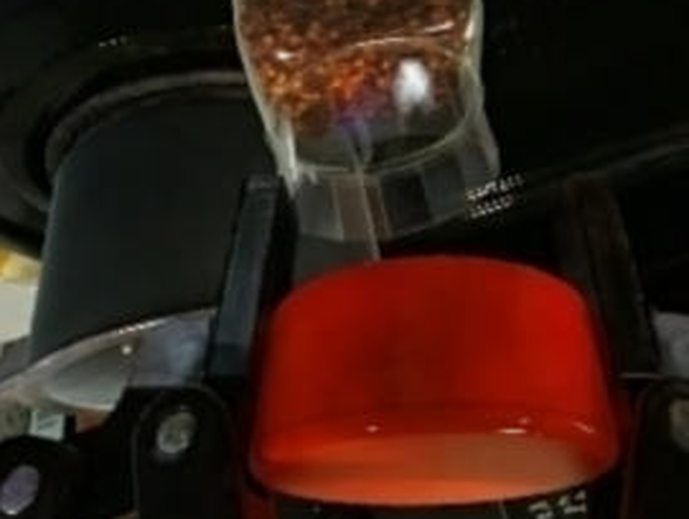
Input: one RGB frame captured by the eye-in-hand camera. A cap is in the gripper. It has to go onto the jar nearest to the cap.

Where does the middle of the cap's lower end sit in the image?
[429, 332]

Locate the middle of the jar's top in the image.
[395, 193]

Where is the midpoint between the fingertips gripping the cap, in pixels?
[424, 185]

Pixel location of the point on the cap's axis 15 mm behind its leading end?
[432, 424]

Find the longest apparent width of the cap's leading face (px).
316

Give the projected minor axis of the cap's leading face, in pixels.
128

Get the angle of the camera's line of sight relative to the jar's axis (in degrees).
63

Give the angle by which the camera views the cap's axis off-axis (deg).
68

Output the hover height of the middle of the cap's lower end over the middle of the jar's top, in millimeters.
33

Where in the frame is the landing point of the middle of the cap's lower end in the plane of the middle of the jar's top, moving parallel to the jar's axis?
[392, 176]

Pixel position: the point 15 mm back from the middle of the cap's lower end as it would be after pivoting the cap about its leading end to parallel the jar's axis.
[451, 424]

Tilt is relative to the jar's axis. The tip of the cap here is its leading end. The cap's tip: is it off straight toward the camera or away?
Away, by 10°.

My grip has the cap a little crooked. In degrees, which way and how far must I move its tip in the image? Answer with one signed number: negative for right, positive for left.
11°

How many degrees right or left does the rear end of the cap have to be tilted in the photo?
11° right.

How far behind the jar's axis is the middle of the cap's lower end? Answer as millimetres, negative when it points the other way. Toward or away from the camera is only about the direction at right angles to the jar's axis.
-8
